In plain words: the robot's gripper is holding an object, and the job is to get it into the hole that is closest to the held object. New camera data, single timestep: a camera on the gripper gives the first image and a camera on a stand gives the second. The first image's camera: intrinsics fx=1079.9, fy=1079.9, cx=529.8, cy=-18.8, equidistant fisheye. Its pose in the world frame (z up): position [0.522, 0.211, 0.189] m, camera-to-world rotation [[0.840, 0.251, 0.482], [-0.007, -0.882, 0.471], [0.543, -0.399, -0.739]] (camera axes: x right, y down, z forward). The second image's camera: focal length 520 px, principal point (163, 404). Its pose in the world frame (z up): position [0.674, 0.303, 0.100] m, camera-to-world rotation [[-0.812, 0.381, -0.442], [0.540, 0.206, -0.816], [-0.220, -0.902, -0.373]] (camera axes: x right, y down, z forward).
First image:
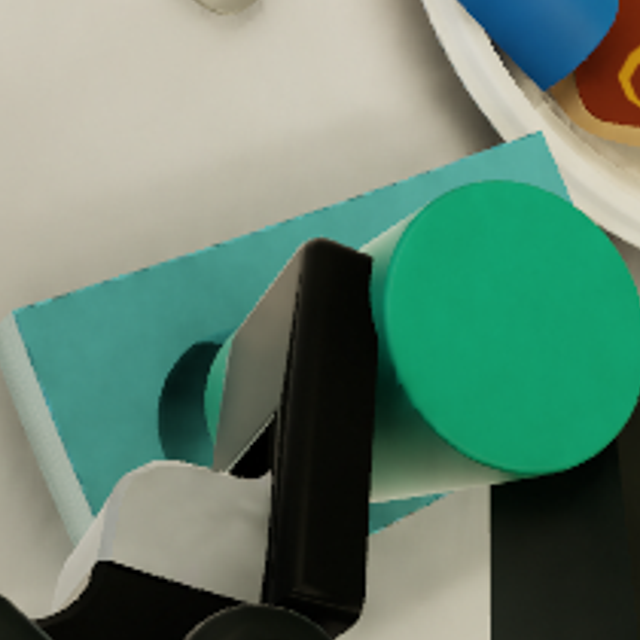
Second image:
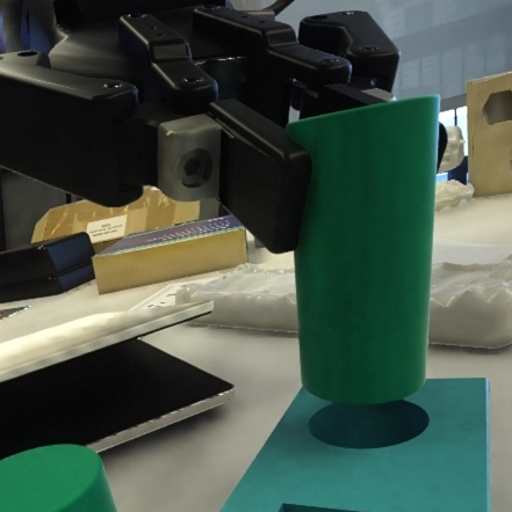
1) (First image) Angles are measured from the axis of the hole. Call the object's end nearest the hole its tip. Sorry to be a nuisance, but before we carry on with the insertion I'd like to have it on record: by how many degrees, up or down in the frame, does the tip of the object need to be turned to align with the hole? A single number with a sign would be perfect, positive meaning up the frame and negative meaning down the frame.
+4°
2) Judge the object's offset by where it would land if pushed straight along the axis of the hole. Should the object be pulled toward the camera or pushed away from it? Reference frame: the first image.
pulled
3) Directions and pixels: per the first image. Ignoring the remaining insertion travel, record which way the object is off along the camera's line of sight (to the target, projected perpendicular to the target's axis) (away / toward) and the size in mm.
Away, 3.0 mm
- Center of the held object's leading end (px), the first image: (303, 409)
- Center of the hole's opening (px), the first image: (254, 423)
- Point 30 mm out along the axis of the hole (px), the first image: (333, 413)
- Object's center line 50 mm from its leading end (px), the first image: (482, 340)
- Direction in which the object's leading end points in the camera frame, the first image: [-0.52, 0.46, 0.71]
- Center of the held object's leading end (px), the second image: (361, 379)
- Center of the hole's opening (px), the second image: (366, 420)
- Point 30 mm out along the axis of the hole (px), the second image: (356, 308)
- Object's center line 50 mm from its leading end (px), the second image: (359, 155)
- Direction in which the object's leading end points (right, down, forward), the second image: [0.16, 0.89, 0.42]
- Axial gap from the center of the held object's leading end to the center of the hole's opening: 0.0129 m
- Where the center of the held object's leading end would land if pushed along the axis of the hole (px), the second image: (365, 426)
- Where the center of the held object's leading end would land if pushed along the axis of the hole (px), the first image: (271, 414)
